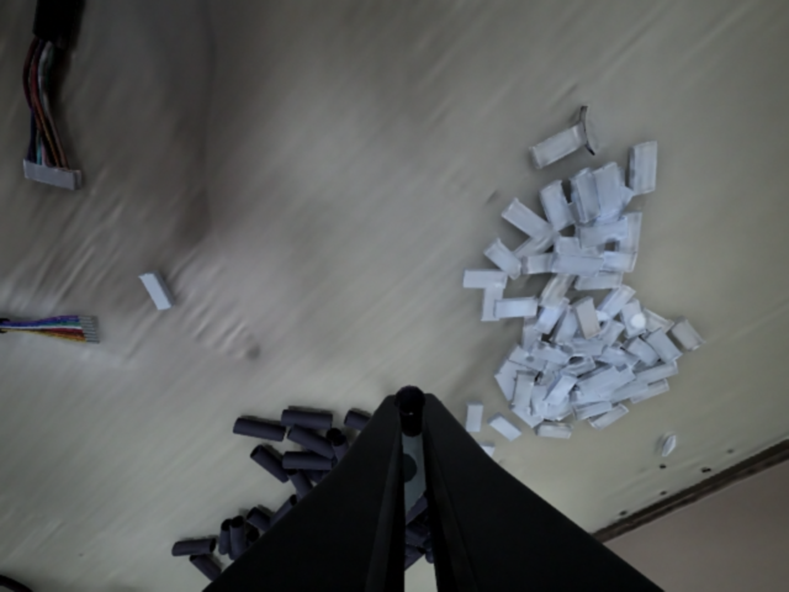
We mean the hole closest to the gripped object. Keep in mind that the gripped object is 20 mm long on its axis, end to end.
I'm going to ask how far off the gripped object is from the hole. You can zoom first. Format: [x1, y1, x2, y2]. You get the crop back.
[310, 330, 500, 520]
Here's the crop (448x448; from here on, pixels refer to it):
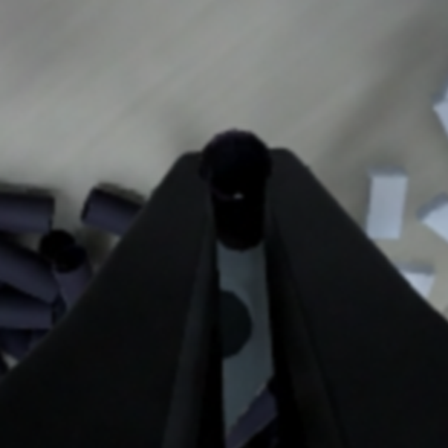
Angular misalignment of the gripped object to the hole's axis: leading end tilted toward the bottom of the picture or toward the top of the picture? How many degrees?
1 degree down
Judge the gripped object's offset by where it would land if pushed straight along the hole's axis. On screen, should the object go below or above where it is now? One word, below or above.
below
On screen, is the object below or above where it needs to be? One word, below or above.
above
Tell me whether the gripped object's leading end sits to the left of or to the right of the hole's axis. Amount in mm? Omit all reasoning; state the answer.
2.9 mm right
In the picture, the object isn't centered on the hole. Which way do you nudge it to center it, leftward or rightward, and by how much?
Leftward, 2.9 mm
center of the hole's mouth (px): [215, 316]
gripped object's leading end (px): [239, 220]
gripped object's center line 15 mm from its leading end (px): [237, 181]
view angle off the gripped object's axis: 13 degrees
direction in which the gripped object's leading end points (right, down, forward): [0.06, 0.55, 0.83]
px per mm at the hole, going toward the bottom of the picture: 10.0
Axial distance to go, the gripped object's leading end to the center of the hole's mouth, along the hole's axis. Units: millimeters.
Hard to tell when looking along the axis: probably 0 to 10 mm. A look from the side would settle it.
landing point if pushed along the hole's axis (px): [239, 235]
